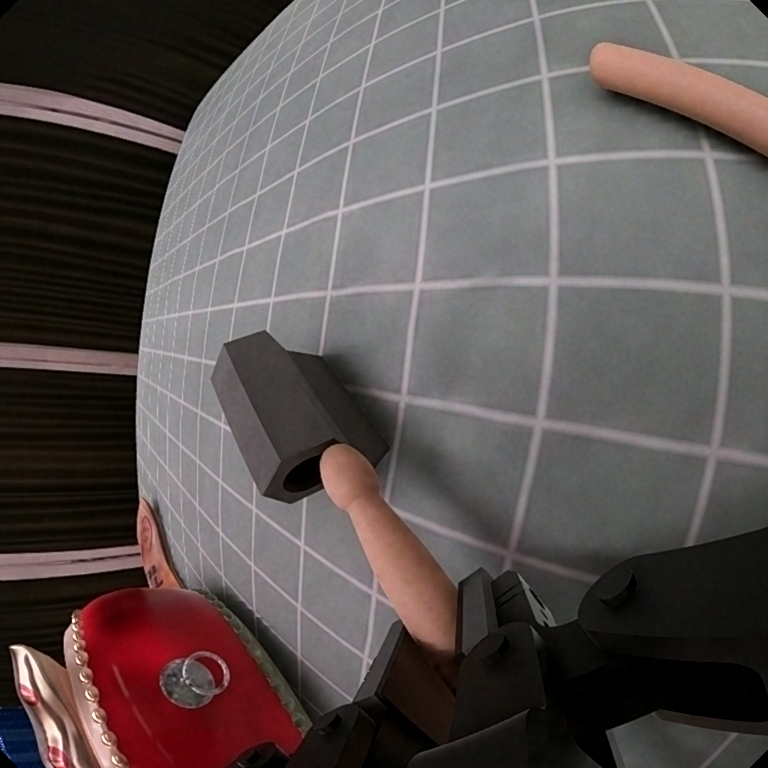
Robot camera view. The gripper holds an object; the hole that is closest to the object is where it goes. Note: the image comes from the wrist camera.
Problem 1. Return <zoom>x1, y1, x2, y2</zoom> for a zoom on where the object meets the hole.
<zoom>190, 320, 440, 570</zoom>
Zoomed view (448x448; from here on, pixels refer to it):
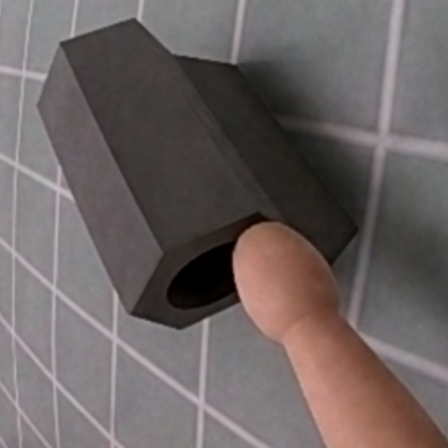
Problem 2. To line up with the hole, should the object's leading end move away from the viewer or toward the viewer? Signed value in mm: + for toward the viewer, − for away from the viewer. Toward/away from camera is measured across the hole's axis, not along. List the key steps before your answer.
Leading end at x=254, y=232, hole at x=215, y=276
Gap along the axis ≈ 1.1 mm
Pushed straight in, it lands at x=251, y=227
Its miss has a component of 23.4 px toward the viewer
Scale that way ≈ 2.89 px/mm
Offset = 23.4 / 2.89 = 8.1 mm
=> -8.1
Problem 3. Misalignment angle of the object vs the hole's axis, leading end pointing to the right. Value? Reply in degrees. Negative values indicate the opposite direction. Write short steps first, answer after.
Leading end at x=254, y=232
20 mm back along its center line: x=317, y=338
If it were straight, that would be at x=323, y=334
The difference has a component of 7.2 px to the left
At about 6.95 px/mm, that's 7.2 / 6.95 = 1.0 mm
Its tail end leans asin(1.0 / 20) = 3° that way, so its leading end points to the right
=> 3
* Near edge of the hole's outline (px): x=199, y=255
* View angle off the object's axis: 62 deg
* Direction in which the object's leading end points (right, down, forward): [-0.51, -0.68, 0.53]
